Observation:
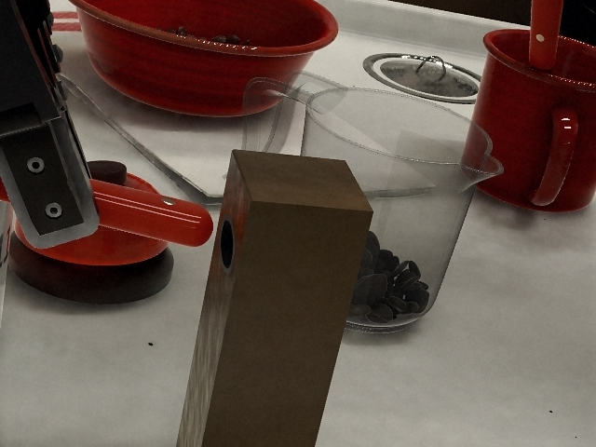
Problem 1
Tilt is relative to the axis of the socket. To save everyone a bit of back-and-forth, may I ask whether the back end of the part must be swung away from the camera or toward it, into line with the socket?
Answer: Away
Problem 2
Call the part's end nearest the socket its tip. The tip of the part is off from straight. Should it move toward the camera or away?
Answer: toward
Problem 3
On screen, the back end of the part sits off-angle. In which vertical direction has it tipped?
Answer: Up
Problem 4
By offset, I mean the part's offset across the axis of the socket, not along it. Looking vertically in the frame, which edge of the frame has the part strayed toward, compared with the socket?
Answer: The top edge
